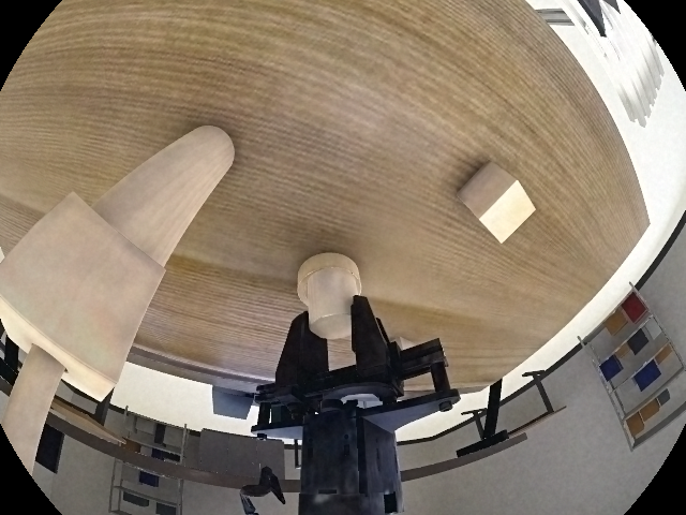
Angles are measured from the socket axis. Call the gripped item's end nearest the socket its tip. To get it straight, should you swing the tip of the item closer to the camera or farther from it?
farther
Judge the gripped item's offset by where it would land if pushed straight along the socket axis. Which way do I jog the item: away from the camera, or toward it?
away
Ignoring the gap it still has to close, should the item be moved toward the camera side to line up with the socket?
No
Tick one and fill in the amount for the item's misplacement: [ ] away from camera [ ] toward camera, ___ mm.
Toward camera, 11.1 mm
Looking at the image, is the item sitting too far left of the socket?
No
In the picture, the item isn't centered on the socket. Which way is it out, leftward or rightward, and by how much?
Rightward, 1.5 mm
